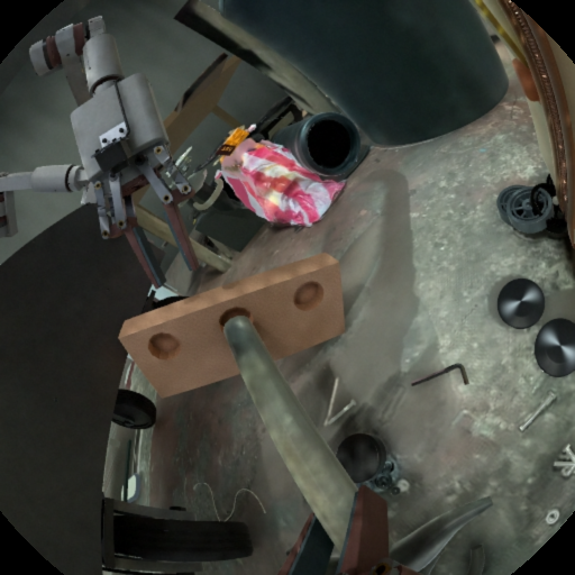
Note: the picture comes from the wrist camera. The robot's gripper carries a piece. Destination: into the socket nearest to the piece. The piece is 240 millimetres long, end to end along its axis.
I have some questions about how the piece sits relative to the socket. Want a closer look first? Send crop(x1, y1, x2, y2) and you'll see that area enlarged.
crop(190, 280, 330, 420)
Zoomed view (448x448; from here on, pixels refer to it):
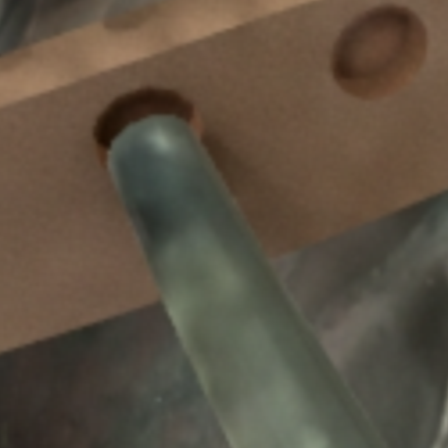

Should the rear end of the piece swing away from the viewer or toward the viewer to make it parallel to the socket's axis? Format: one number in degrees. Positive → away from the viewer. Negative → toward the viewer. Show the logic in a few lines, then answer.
If it were straight, the piece would be seen about 35° from end-on
It's seen about 46° from end-on
Its rear end leans 46 - 35 = 11° away from the viewer, so its leading end points toward the viewer
Answer: -11

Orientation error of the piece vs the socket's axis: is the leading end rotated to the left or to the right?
Left
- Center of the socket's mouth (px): (147, 136)
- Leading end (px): (151, 148)
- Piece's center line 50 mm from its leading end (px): (210, 279)
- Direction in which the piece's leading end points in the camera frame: [-0.43, -0.55, 0.72]
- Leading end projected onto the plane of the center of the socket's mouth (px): (147, 137)
